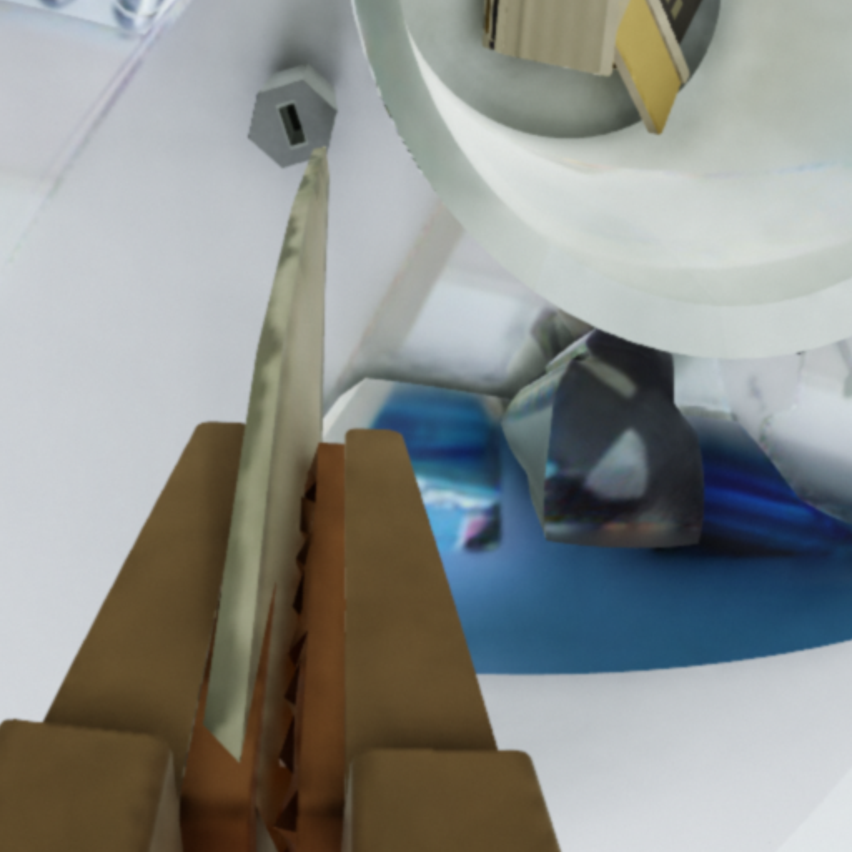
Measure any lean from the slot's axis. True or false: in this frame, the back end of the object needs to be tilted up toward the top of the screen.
True
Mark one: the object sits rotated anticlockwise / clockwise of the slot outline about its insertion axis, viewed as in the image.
clockwise
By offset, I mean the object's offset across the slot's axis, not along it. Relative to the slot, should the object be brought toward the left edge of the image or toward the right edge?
It should be brought toward the left edge.
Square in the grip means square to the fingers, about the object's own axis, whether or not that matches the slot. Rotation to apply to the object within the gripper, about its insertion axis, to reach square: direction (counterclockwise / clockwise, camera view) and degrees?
clockwise, 14°
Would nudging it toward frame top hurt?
No
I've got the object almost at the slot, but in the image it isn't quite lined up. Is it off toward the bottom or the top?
bottom
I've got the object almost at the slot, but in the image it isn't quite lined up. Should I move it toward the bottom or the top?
top
